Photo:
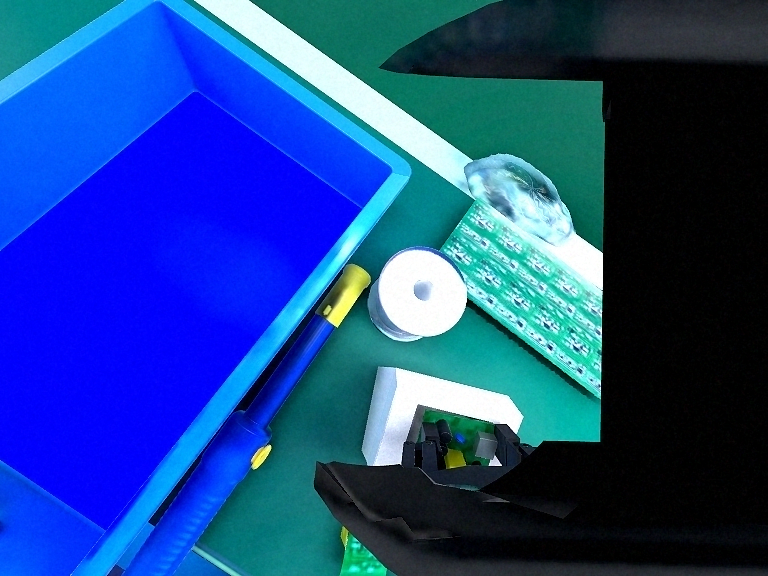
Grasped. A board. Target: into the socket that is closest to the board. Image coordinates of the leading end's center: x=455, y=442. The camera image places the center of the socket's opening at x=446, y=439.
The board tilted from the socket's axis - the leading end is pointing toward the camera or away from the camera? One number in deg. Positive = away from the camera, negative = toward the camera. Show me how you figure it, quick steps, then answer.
If it were straight, the board would be seen about 39° from end-on
It's seen about 38° from end-on
Its back end leans 39 - 38 = 1° toward the camera, so its leading end points away from the camera
Answer: 1
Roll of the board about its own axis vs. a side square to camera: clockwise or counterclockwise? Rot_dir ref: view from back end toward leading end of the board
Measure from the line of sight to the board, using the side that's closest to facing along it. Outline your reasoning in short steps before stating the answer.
Across its leading end, its midline runs from x=418, y=434 to x=492, y=450
Square to the camera, that would run from x=418, y=452 to x=492, y=431
So it's rolled about 31° clockwise
Answer: Clockwise
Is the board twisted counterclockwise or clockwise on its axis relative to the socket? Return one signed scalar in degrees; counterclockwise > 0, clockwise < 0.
3
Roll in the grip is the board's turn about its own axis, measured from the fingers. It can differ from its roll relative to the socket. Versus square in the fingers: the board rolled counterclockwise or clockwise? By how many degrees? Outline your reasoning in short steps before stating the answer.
Across its leading end, its midline runs from x=418, y=434 to x=492, y=450
Square in the fingers, that would run from x=417, y=441 to x=494, y=443
So it's rolled about 11° clockwise
Answer: Clockwise, 11°
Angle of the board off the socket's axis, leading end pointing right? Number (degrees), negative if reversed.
0
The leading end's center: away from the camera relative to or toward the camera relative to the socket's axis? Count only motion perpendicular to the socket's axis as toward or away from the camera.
Away
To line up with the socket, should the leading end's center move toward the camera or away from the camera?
Toward
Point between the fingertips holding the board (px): x=464, y=438
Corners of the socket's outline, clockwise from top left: x=417, y=404, x=493, y=422, x=474, y=472, x=401, y=455
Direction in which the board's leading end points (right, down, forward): [0.01, -0.18, 0.98]
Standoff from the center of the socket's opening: 2.5 mm
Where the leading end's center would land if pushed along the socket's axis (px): x=454, y=439
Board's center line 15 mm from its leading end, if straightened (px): x=461, y=460
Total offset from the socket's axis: 5.0 mm
